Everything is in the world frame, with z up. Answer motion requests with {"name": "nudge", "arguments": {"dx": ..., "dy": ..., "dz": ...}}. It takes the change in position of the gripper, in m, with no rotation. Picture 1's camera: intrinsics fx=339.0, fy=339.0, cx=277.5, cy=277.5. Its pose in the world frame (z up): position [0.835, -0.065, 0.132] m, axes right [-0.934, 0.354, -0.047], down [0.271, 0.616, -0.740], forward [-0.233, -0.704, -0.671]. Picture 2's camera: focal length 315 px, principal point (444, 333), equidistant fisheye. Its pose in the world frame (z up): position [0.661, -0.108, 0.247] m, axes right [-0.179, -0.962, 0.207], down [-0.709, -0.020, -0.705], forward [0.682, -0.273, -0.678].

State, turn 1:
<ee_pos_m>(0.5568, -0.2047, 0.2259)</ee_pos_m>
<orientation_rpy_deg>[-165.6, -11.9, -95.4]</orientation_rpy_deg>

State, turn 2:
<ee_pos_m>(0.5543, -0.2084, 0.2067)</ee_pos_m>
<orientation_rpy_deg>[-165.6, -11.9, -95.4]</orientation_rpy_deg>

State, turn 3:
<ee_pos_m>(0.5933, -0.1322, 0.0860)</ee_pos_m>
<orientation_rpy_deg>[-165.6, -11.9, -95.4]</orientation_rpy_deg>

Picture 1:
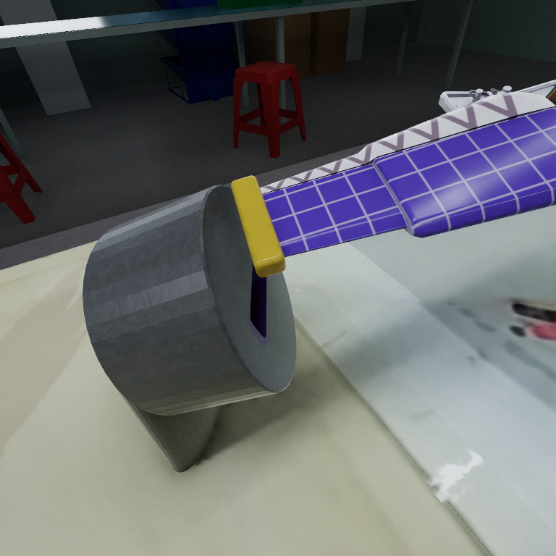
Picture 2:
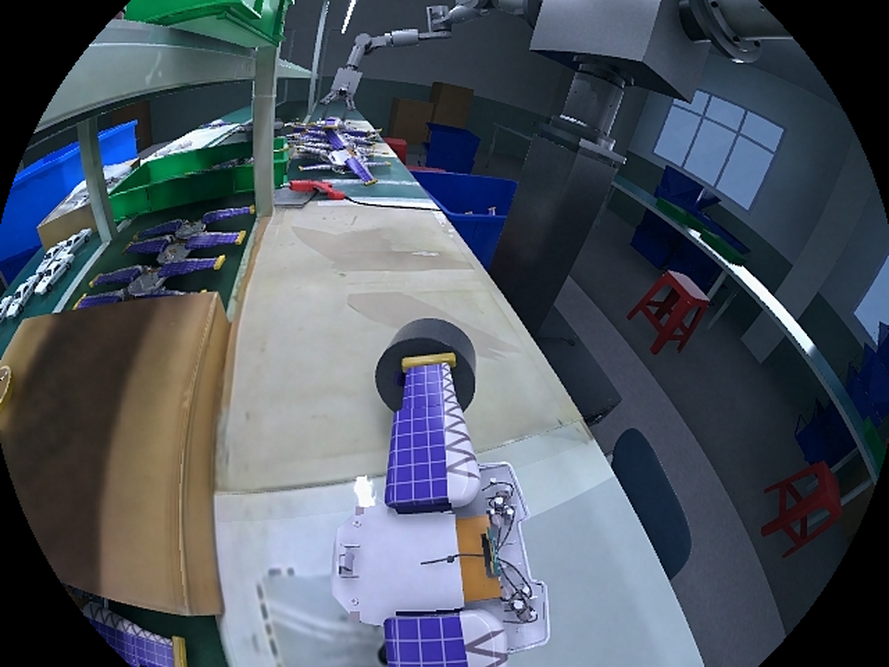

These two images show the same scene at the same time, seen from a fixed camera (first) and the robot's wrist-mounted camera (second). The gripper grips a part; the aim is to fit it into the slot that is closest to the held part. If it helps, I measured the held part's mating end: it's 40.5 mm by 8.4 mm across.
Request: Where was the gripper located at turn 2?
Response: (0.5543, -0.2084, 0.2067)
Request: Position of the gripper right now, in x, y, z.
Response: (0.5933, -0.1322, 0.0860)
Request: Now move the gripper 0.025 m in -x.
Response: {"name": "nudge", "arguments": {"dx": -0.0250, "dy": 0.0000, "dz": 0.0000}}
